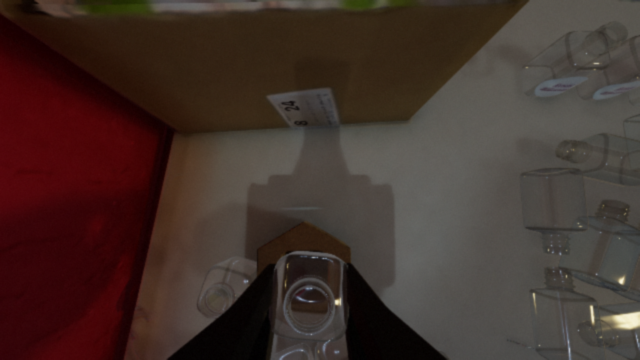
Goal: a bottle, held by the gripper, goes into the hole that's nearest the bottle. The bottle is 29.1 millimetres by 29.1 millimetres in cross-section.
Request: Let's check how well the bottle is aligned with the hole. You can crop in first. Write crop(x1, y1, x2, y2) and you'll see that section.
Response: crop(230, 170, 400, 340)
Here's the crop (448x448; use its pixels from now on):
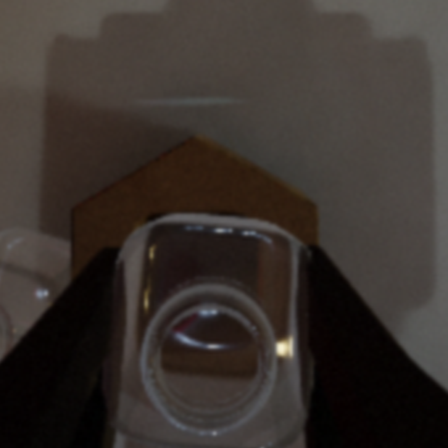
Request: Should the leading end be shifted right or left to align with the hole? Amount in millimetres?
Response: 5 mm left
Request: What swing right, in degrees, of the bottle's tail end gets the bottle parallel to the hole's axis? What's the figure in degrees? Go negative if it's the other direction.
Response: -1
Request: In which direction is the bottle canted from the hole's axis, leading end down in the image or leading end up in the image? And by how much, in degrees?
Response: 5 degrees down
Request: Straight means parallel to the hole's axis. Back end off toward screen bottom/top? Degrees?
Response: Toward screen top, 5°
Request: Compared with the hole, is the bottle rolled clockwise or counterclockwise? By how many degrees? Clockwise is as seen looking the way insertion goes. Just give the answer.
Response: 6 degrees clockwise
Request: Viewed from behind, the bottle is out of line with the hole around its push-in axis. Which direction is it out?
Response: Clockwise
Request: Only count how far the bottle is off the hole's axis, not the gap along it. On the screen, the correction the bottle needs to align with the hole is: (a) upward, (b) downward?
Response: (b) downward
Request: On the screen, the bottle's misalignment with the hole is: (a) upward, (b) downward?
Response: (a) upward
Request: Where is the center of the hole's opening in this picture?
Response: (194, 281)
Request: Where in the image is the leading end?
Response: (215, 292)
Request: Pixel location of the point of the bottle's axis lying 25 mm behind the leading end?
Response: (213, 314)
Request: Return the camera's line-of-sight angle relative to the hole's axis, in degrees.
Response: 12
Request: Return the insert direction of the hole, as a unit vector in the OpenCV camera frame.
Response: [0.00, 0.15, 0.99]
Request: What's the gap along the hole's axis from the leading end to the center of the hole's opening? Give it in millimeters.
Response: Unclear when looking along the axis: about 7 to 25 mm. A side view would help.
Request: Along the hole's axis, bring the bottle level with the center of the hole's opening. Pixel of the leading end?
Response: (217, 271)
